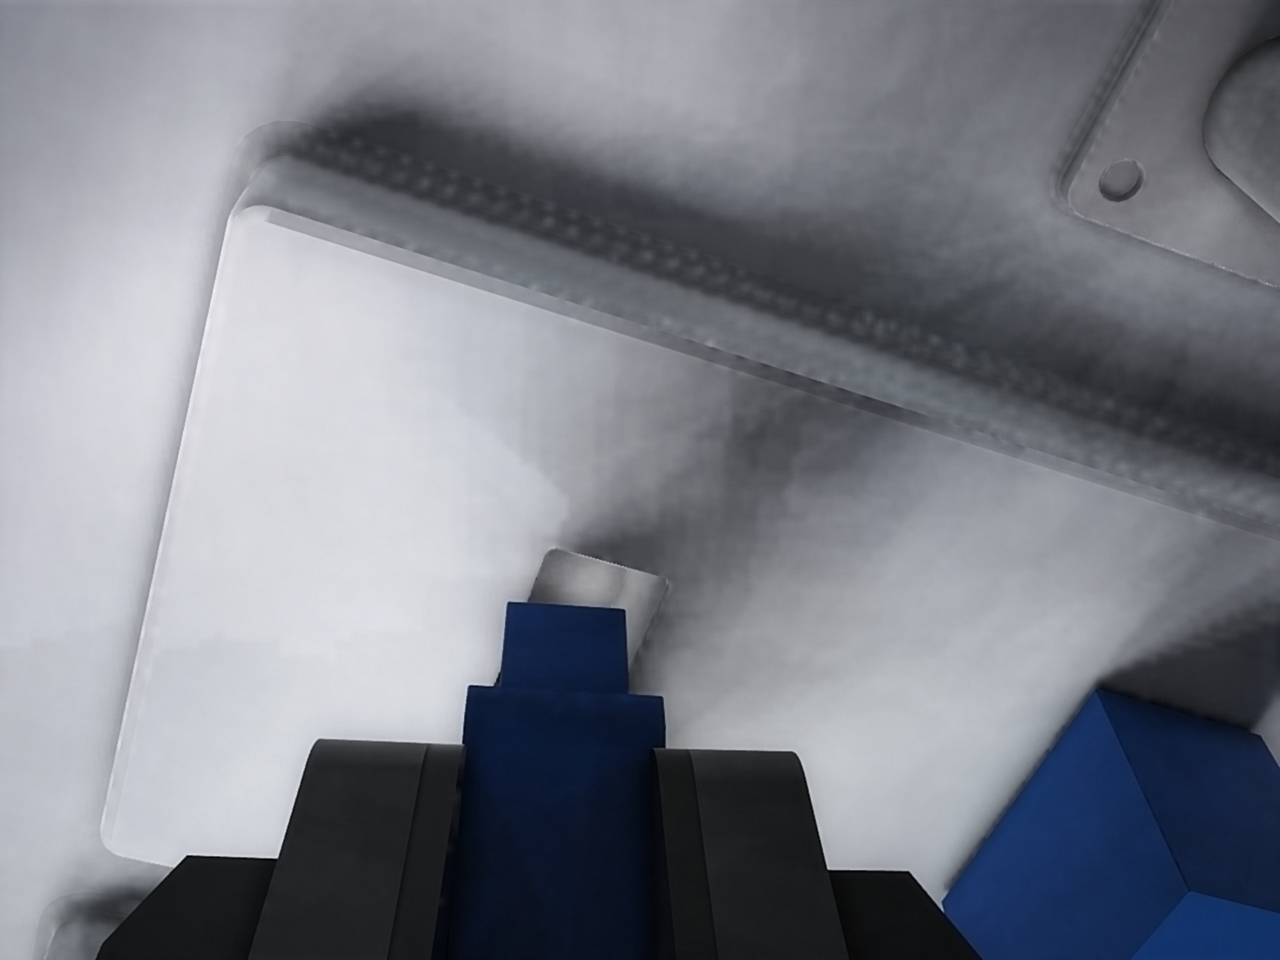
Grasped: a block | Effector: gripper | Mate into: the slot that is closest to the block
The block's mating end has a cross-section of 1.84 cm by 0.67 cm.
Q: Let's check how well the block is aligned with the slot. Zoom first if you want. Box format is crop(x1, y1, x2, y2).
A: crop(220, 290, 880, 950)
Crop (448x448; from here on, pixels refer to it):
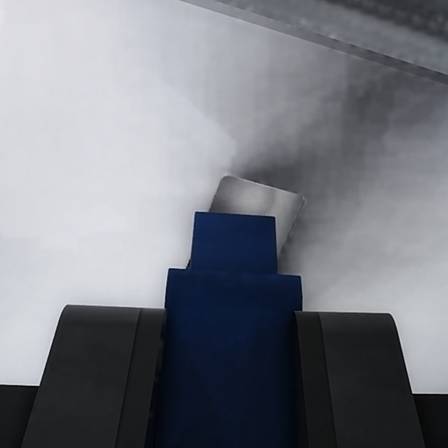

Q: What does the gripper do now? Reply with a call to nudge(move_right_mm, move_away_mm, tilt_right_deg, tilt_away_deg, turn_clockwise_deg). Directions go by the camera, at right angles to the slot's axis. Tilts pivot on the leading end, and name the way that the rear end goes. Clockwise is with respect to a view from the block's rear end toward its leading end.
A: nudge(0.0, -0.3, 0, 4, 13)

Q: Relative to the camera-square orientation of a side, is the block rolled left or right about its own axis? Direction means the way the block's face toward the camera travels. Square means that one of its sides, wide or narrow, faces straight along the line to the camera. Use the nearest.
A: right
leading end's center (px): (227, 300)
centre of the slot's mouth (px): (228, 268)
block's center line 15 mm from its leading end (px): (223, 433)
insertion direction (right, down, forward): [-0.03, -0.54, 0.84]
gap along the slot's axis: 0.004 m
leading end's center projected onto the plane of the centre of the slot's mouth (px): (228, 270)
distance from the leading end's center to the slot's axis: 0.000 m
